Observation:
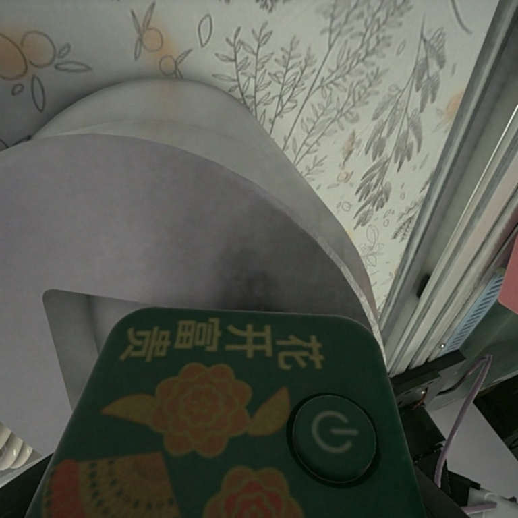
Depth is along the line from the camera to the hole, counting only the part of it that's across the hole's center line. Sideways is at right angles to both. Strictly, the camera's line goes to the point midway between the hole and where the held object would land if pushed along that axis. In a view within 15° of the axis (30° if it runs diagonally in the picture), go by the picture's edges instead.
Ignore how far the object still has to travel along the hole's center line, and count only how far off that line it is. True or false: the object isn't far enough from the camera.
True
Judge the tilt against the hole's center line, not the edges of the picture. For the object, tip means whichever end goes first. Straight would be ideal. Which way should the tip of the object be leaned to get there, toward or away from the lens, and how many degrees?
Away from the lens, 7.6°
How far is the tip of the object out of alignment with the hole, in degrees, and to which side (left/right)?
11.5 degrees, left
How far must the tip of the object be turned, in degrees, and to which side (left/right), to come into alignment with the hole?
11.5 degrees, right
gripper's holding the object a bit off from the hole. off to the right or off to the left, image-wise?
to the right
